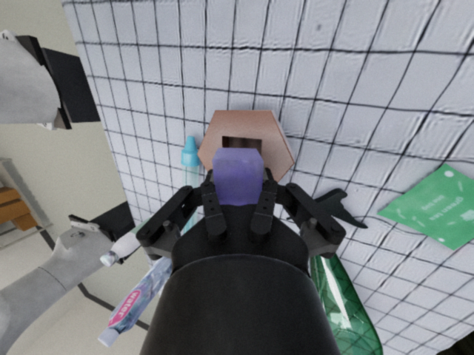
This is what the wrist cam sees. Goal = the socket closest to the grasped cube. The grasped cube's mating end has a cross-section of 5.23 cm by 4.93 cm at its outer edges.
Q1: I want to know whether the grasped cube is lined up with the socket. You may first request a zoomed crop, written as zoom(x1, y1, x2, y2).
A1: zoom(190, 120, 290, 220)
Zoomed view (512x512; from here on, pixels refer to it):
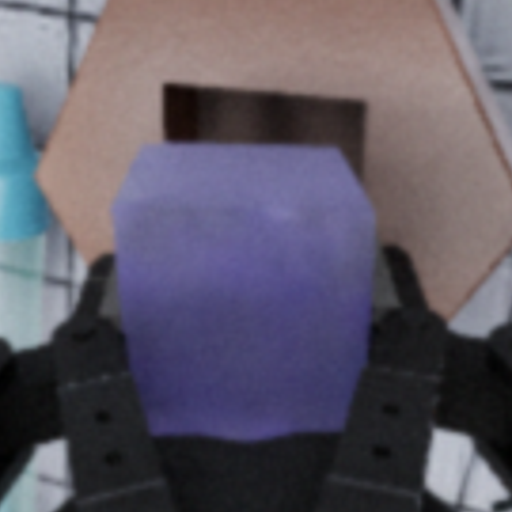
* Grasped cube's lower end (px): (241, 240)
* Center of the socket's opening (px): (258, 197)

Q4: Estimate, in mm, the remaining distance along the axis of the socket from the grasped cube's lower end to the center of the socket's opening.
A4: Hard to tell at this size: roughly 0 to 17 mm. A closer look would settle it.
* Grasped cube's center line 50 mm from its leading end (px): (237, 326)

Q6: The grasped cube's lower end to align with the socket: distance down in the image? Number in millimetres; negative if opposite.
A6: -7.9

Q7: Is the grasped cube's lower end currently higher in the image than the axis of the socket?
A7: No
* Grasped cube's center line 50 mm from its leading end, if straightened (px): (165, 321)
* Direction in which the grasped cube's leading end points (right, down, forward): [0.02, -0.41, 0.91]

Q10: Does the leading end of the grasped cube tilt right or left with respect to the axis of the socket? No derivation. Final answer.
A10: Left

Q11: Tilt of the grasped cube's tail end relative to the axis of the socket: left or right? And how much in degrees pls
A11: Right, 17°
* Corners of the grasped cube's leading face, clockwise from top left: (140, 142), (340, 141), (332, 329), (153, 329)
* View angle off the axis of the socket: 23°
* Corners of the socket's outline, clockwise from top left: (160, 83), (368, 93), (353, 308), (168, 284)
